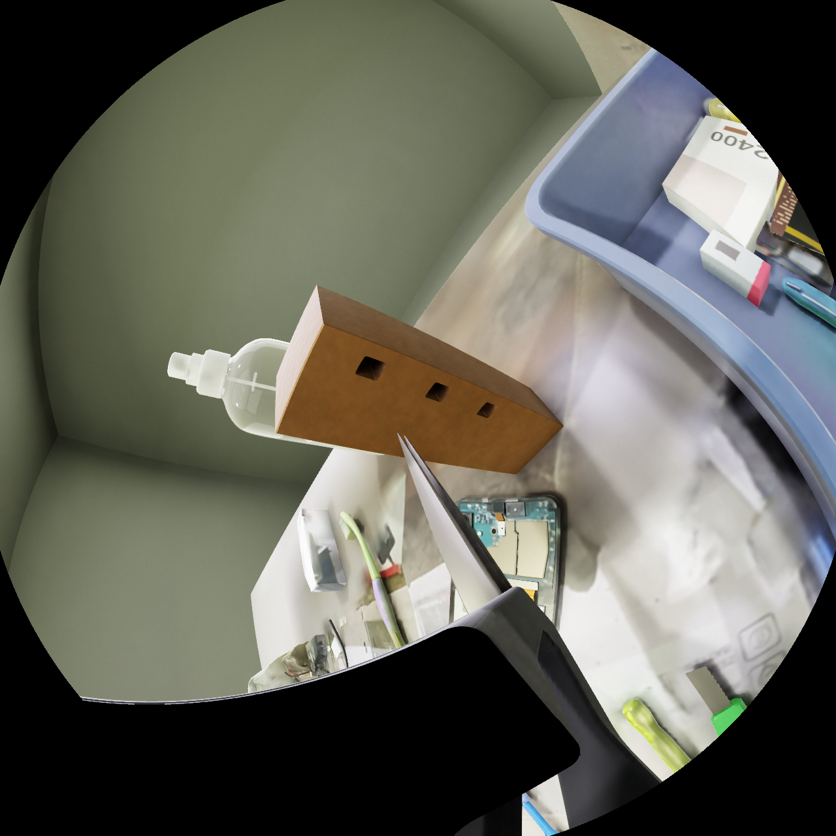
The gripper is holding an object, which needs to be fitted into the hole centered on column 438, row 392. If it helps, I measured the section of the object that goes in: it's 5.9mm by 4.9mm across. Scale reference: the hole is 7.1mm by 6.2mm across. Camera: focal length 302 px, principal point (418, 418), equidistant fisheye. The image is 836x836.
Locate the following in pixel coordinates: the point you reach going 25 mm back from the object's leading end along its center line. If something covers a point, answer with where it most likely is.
(434, 497)
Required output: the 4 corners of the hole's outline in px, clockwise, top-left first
(435, 381), (452, 388), (441, 402), (424, 396)
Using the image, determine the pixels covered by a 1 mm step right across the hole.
3.2
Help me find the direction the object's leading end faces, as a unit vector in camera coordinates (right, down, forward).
[-0.38, -0.63, 0.68]
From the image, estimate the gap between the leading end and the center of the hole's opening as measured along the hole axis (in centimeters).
0.50
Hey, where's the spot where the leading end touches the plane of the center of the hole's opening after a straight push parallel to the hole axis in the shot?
(396, 423)
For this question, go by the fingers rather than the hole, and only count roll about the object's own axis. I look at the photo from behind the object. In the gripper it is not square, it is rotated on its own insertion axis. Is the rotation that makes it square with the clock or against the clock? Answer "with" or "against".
with
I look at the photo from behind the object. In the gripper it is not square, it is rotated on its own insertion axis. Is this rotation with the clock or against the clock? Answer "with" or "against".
against
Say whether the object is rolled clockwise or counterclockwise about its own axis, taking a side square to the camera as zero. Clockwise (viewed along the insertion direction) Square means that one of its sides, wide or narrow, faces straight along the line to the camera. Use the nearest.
counterclockwise
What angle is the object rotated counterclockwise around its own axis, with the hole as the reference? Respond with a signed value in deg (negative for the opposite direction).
-10
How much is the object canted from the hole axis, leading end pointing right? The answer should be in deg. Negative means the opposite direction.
-3
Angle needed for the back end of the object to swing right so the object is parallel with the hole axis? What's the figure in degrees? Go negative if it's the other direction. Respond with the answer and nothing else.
-3
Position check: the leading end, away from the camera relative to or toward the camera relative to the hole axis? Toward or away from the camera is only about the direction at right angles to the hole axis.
away
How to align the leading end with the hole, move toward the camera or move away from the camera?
toward
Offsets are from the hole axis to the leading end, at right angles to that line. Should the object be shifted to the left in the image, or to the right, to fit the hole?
It should be shifted to the right.
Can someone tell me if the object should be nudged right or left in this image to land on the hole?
It should be nudged right.
